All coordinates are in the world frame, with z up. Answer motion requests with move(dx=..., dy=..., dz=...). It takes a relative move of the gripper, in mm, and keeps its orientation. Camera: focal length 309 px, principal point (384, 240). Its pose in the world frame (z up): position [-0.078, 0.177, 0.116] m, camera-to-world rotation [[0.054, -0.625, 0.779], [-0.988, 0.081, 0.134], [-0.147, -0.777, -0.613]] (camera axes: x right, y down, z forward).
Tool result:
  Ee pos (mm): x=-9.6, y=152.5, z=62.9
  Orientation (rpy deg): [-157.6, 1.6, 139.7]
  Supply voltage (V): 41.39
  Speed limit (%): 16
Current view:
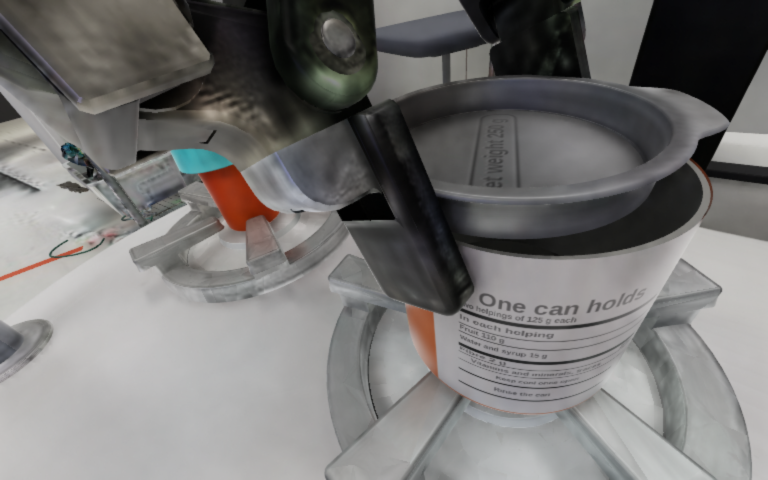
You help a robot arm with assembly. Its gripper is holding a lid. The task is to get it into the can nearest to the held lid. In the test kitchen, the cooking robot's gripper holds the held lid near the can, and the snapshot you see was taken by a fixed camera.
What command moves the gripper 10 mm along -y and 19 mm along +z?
move(dx=0.0, dy=-10.0, dz=19.0)
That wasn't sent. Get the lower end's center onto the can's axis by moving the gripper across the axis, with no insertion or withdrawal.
move(dx=-3.1, dy=-5.5, dz=0.0)
